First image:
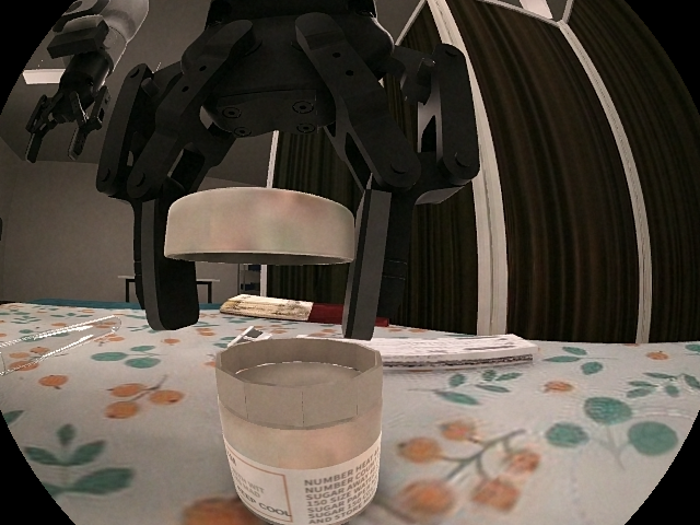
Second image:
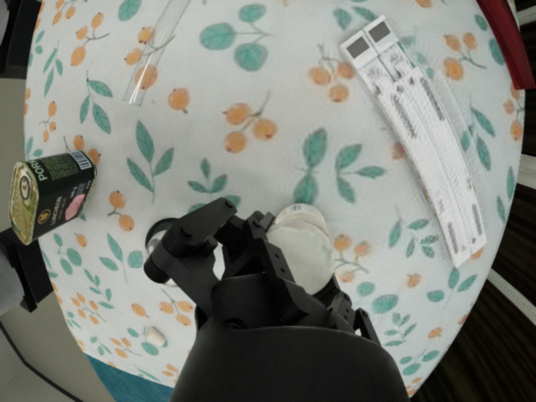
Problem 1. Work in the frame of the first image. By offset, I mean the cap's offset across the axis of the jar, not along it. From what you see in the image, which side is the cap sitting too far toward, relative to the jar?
The left
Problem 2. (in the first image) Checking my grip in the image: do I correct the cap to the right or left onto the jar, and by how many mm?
Right, 11.1 mm
